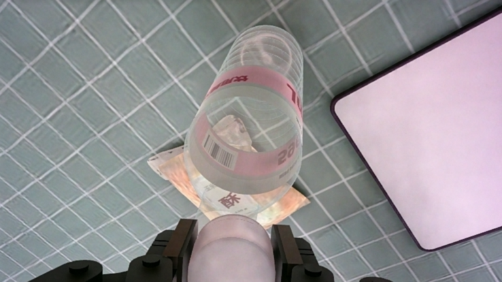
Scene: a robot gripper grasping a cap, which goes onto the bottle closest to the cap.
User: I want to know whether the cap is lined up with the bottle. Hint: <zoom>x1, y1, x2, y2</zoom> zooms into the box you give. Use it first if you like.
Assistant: <zoom>140, 122, 300, 282</zoom>
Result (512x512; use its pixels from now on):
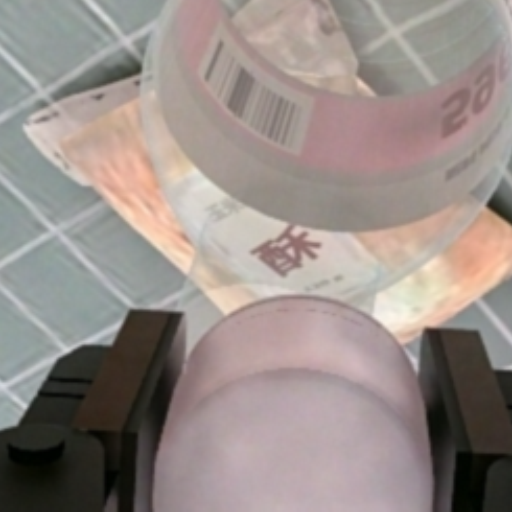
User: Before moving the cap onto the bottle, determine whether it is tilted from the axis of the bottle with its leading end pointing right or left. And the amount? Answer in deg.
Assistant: Left, 3 degrees
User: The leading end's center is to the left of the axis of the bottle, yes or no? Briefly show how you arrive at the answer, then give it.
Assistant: Leading end at (298, 409), bottle at (264, 360)
Gap along the axis ≈ 7.0 mm
Pushed straight on, it lands at (307, 368)
Its miss has a component of 43.8 px right
Scale that way ≈ 7.72 px/mm
Offset = 43.8 / 7.72 = 5.7 mm
Final answer: No
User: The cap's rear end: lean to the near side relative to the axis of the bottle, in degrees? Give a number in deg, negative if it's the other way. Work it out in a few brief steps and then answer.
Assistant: If it were straight, the cap would be seen about 48° from end-on
It's seen about 26° from end-on
Its rear end leans 48 - 26 = 22° to the near side, so its leading end points to the far side
Final answer: +22
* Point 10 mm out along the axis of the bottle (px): (249, 419)
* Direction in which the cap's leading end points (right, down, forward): [-0.02, -0.18, 0.98]
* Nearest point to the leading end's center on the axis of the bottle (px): (253, 401)
